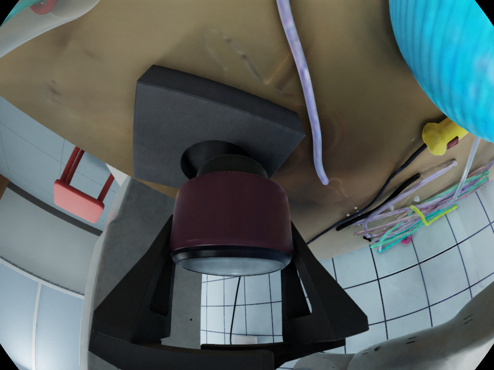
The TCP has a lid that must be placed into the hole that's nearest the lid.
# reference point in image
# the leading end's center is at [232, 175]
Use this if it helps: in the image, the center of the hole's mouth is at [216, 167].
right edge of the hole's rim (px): [253, 170]
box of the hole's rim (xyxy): [180, 140, 253, 189]
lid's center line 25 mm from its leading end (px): [231, 206]
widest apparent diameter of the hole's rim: 73 px
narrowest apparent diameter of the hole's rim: 49 px
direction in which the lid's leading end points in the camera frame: [-0.02, -0.82, 0.57]
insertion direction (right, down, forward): [-0.03, -0.80, 0.60]
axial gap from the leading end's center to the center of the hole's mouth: 1.8 mm
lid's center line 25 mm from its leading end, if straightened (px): [231, 205]
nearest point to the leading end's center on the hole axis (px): [216, 169]
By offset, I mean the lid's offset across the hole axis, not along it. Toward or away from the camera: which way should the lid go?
Toward the camera
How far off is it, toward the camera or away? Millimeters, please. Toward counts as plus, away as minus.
-4.9 mm
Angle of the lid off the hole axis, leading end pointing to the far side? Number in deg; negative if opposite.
-2
